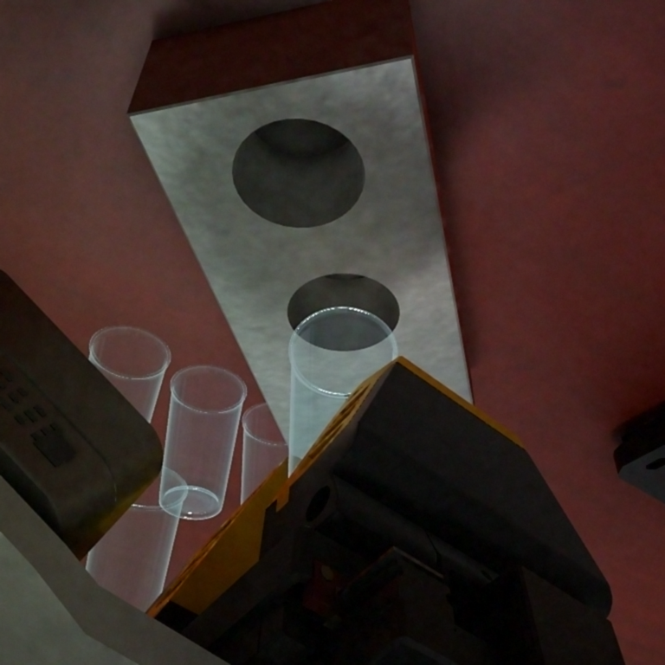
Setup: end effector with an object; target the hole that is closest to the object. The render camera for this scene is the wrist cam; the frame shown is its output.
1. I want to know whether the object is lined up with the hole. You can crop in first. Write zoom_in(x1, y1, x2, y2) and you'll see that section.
zoom_in(230, 190, 480, 440)
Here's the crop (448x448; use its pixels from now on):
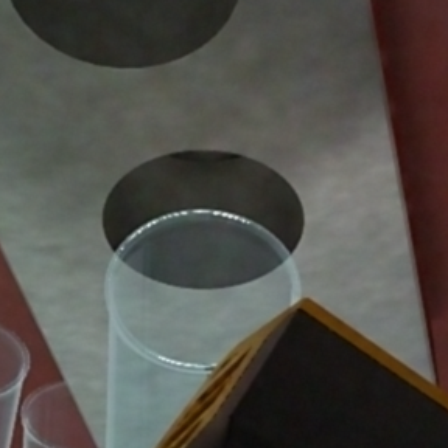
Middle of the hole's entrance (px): (203, 223)
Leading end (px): (202, 291)
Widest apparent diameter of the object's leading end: 196 px
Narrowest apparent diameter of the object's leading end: 160 px
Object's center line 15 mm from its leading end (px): (200, 346)
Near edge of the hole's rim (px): (203, 149)
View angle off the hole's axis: 46 deg
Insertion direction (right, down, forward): [0.02, -0.74, 0.67]
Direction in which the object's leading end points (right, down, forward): [0.03, -0.55, 0.84]
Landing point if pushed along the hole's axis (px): (203, 222)
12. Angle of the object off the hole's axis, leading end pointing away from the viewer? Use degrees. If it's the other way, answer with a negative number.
+15
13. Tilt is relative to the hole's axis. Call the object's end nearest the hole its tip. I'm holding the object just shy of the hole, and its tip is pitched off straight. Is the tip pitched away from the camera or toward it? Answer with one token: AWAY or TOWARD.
AWAY
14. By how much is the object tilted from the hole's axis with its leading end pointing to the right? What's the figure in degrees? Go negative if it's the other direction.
+1
